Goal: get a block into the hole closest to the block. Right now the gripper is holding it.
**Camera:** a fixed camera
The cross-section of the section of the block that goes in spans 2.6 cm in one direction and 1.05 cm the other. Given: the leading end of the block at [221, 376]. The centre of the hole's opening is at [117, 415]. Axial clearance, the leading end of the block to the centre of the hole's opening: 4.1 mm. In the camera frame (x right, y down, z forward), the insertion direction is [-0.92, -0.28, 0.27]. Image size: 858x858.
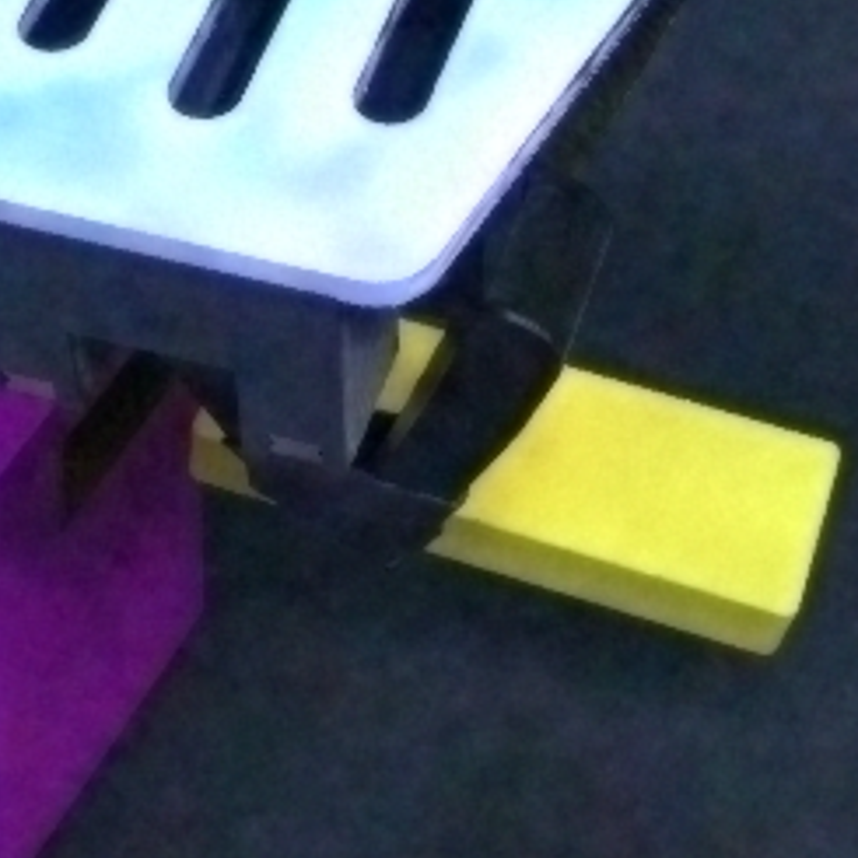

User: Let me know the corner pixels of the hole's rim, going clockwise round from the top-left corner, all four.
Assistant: [167, 308], [170, 387], [66, 525], [61, 446]
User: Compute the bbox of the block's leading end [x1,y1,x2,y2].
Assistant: [184, 275, 256, 478]
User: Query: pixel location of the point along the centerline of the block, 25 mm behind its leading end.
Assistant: [410, 432]
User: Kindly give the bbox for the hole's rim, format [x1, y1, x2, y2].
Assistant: [61, 308, 170, 525]
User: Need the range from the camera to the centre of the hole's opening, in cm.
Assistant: 36.0 cm
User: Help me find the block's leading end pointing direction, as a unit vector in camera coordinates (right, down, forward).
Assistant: [-0.95, -0.29, 0.14]
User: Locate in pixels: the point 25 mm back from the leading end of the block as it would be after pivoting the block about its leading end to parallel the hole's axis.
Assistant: [405, 429]
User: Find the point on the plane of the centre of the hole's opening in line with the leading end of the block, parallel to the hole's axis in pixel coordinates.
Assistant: [192, 367]
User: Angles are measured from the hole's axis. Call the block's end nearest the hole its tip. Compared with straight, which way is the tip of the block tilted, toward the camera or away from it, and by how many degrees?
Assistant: Toward the camera, 7.6°
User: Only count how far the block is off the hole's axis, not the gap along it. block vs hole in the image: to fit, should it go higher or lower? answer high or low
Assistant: low
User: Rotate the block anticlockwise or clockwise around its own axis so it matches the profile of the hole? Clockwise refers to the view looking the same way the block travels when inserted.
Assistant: clockwise
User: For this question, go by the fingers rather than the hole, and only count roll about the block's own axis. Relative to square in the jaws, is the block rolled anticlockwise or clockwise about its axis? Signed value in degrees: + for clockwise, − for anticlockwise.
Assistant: -2.6
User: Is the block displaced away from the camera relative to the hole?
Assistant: Yes
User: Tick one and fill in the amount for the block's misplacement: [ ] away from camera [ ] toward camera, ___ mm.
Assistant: Away from camera, 19.7 mm
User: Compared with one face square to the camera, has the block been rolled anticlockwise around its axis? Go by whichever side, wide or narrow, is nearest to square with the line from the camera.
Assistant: no
